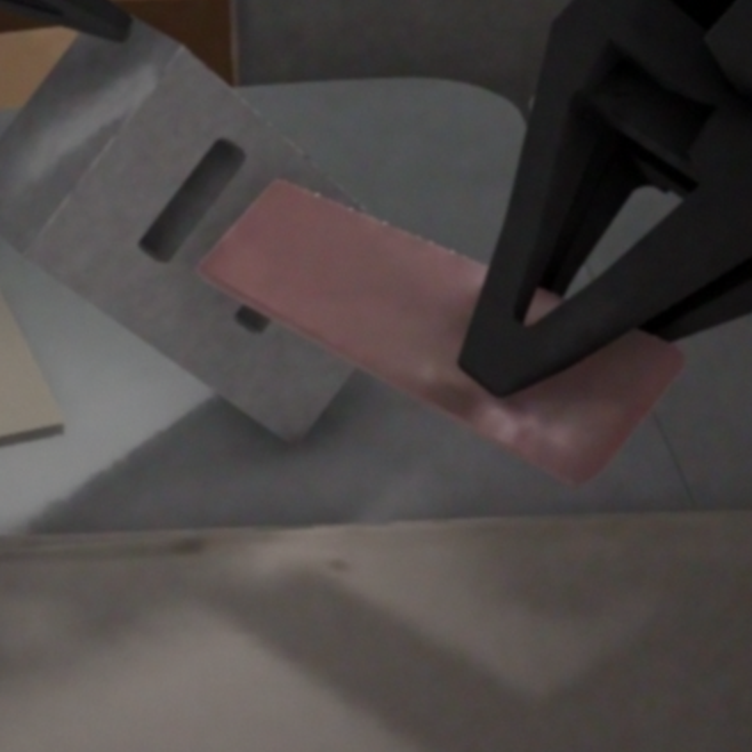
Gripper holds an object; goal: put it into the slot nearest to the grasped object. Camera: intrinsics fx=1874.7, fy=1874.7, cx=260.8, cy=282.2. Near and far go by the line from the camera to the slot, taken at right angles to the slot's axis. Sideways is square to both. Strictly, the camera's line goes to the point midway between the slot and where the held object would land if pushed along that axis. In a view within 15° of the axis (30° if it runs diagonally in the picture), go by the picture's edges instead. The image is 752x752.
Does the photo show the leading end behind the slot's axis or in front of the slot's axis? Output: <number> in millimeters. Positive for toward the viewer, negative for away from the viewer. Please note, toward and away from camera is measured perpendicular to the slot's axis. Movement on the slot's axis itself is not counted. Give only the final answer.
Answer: 0.7
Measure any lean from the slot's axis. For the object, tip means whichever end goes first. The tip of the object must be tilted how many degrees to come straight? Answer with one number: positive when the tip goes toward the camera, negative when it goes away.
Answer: -8°
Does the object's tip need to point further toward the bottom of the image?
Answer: No
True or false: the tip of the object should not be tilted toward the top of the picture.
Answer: False
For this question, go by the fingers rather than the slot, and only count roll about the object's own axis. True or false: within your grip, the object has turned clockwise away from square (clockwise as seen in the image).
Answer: True
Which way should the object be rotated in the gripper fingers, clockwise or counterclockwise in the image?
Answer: Counterclockwise
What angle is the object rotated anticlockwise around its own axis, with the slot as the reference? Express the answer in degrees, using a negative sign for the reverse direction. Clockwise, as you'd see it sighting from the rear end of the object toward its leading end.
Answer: -13
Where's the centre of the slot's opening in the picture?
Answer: (193, 200)
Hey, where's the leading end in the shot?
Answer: (237, 227)
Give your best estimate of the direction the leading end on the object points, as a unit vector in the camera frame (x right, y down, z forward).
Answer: [-0.69, -0.35, 0.63]
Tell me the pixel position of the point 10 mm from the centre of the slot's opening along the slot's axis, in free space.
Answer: (214, 215)
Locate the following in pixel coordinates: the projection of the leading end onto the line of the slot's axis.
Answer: (237, 231)
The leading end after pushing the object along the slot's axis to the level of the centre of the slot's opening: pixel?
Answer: (192, 197)
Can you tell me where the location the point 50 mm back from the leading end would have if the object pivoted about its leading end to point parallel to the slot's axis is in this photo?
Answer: (362, 314)
